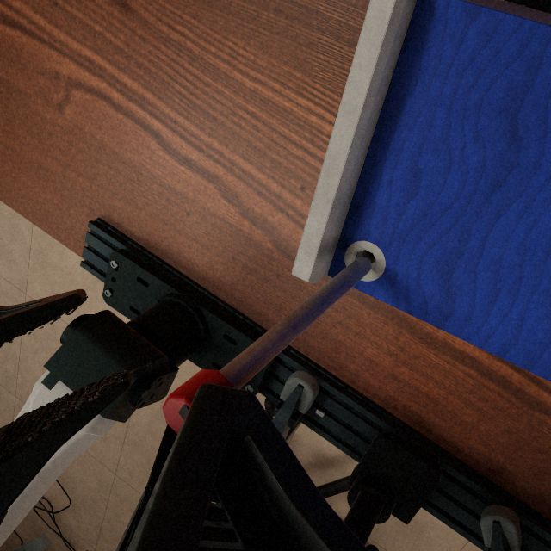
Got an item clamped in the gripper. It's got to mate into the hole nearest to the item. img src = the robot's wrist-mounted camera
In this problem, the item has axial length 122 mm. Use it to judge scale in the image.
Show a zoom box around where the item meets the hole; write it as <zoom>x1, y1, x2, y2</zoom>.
<zoom>320, 200, 420, 300</zoom>
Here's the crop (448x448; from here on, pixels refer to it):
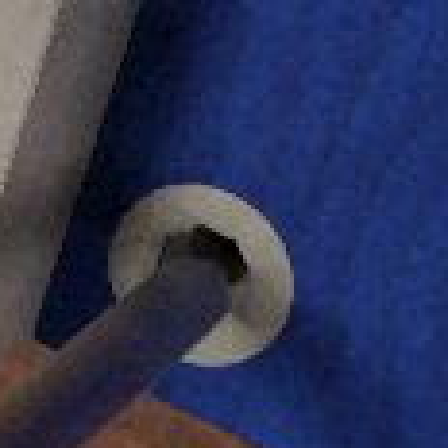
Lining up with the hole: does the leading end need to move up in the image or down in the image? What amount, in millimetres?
Down, 1.3 mm
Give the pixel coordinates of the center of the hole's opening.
[199, 275]
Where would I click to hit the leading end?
[211, 277]
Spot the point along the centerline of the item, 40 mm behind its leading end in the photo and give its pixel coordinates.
[25, 437]
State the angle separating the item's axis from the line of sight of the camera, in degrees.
29°
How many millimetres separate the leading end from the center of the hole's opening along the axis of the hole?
2.8 mm
